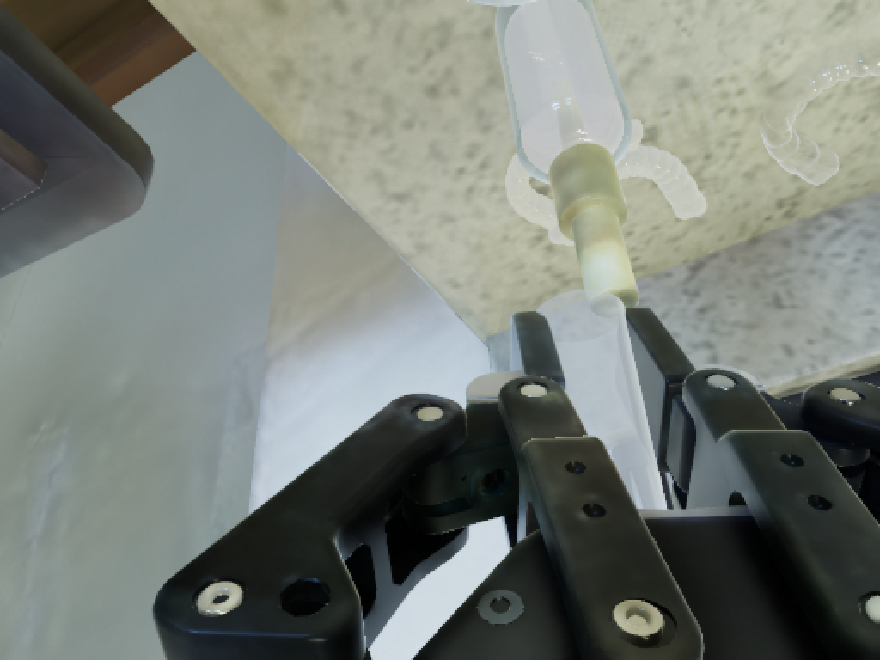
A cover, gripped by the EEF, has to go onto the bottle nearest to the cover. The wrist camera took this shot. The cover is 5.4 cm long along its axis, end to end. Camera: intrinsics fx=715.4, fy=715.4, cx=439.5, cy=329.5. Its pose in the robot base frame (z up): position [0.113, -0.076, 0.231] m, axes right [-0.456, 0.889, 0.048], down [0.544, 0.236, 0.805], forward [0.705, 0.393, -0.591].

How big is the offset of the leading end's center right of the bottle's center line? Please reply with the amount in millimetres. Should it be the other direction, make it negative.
-9
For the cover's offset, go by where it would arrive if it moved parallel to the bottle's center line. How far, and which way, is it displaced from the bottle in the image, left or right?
9 mm left
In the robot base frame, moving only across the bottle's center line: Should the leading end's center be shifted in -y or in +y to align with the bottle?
+y
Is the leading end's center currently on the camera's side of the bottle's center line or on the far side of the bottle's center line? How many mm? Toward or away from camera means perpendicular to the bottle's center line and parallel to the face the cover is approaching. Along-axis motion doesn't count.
4 mm to the camera's side
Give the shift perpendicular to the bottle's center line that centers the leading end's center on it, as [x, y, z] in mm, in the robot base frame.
[-3.0, 9.4, 0.0]
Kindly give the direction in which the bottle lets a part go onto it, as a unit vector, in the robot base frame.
[0.00, 0.00, -1.00]
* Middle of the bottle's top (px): (614,304)
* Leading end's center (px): (578,316)
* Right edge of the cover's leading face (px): (624,307)
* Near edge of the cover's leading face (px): (571,290)
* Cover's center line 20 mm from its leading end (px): (591,390)
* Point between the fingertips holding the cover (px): (578,348)
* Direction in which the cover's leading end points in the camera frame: [-0.03, -0.82, 0.58]
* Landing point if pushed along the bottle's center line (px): (575,302)
